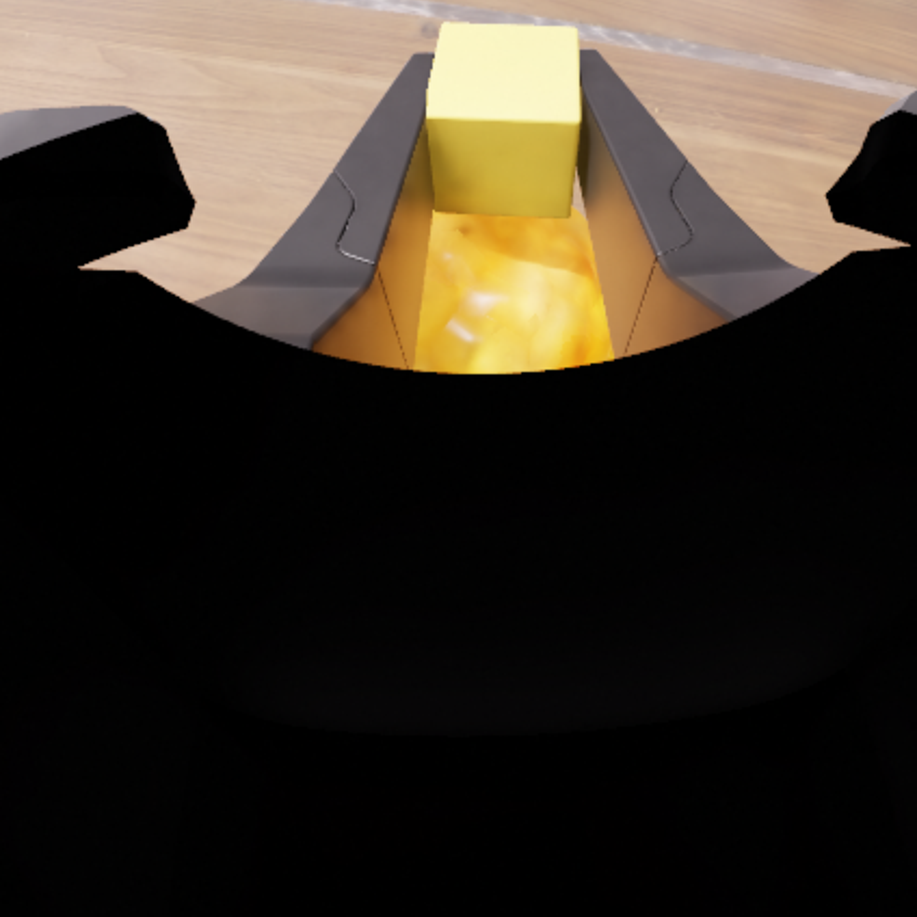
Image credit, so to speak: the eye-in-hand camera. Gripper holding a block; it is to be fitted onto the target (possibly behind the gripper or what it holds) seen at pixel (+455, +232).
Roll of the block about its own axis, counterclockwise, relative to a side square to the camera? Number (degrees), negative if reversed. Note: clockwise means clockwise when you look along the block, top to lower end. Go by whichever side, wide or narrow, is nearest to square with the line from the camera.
-4
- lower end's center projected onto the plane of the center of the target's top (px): (500, 205)
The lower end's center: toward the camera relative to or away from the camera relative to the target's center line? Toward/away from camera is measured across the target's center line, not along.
away
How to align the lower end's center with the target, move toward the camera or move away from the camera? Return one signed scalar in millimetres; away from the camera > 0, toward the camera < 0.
-9
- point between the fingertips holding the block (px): (495, 72)
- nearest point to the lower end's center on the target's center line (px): (458, 193)
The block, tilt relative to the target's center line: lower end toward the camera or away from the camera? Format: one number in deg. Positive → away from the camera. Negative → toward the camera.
+6
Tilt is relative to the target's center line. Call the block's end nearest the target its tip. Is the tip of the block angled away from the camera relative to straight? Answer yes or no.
yes
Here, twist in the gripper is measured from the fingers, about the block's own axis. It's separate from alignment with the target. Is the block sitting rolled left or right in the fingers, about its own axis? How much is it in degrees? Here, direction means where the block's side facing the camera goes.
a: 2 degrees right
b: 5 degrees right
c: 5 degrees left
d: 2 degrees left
c
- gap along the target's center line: 11 mm
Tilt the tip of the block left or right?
Left
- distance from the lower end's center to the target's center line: 12 mm
